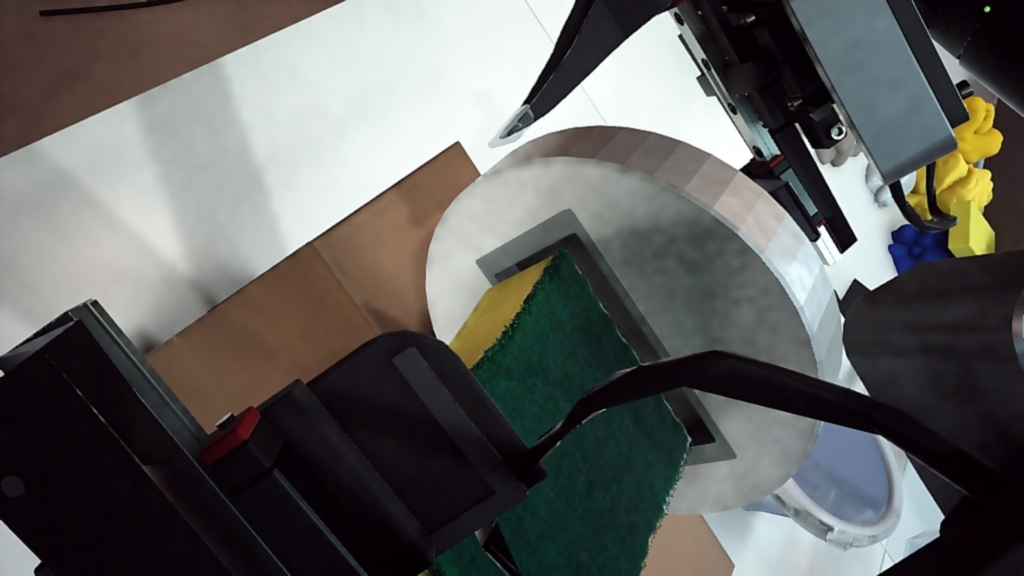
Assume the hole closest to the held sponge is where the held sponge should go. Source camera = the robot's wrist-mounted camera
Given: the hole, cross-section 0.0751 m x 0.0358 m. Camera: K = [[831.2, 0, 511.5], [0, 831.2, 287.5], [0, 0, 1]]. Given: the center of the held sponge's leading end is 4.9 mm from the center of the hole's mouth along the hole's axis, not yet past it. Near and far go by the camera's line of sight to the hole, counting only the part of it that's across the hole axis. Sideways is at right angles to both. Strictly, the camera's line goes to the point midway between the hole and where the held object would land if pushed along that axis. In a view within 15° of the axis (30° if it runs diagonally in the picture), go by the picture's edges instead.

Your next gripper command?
Tilt the held sponge's rear end 4 degrees left and 9 degrees farther from the camera, pivoting on its leading end. Then push it straight in.
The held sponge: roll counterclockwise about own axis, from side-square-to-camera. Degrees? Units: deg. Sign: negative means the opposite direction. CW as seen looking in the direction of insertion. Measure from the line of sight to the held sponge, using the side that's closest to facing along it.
-31
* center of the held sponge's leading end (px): [591, 360]
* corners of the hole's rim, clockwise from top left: [491, 272], [576, 232], [717, 441], [624, 460]
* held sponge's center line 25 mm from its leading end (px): [562, 409]
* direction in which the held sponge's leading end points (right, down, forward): [0.38, -0.46, 0.80]
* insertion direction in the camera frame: [0.49, -0.52, 0.70]
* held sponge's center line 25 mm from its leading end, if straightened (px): [552, 414]
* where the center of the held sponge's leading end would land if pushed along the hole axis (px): [598, 350]
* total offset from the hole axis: 2 mm
